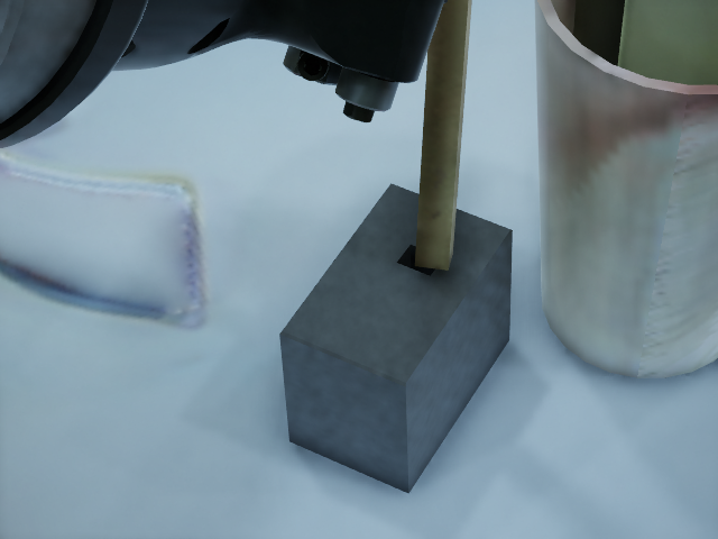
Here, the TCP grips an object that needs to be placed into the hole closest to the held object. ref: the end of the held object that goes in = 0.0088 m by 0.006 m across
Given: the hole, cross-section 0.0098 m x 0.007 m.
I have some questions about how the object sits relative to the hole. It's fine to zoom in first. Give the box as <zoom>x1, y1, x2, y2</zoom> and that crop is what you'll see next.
<zoom>370, 180, 510, 320</zoom>
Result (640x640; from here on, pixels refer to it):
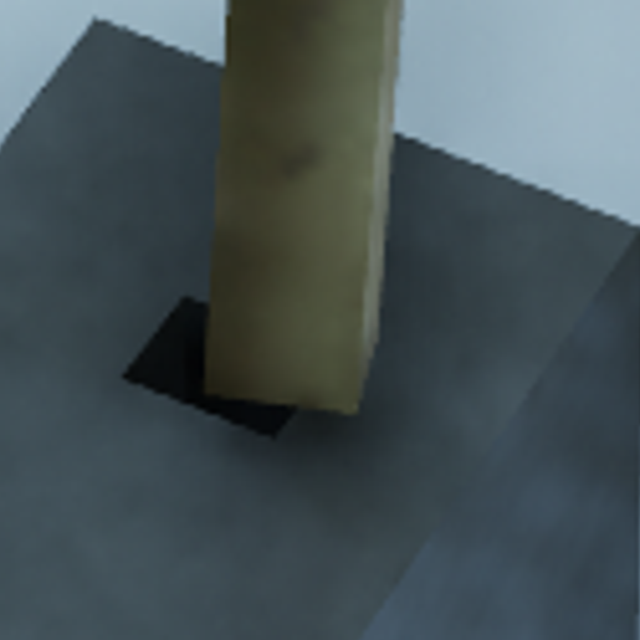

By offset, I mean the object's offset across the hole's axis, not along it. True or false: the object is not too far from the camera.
True

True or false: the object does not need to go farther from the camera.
False

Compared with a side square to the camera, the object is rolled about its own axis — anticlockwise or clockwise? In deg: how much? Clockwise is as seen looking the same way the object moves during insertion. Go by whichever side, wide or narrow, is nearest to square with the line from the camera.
clockwise, 6.8 degrees

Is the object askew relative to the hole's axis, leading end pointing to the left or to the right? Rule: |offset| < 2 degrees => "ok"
left

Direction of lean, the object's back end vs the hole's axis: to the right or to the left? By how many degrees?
right, 3.1 degrees

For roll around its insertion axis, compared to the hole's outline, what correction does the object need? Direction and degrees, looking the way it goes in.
Clockwise 18.5°

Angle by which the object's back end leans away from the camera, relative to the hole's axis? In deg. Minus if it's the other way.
+3.9

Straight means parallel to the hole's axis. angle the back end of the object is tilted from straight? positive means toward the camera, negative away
-3.9°
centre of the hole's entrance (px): (228, 366)
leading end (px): (290, 368)
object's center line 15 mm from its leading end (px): (302, 172)
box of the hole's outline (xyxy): [120, 293, 337, 440]
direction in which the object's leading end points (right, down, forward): [-0.02, 0.70, 0.71]
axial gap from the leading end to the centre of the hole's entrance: 2.1 mm
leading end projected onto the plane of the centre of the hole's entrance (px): (290, 393)
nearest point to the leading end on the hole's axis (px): (228, 341)
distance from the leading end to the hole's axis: 4.0 mm
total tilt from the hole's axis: 5.0 degrees
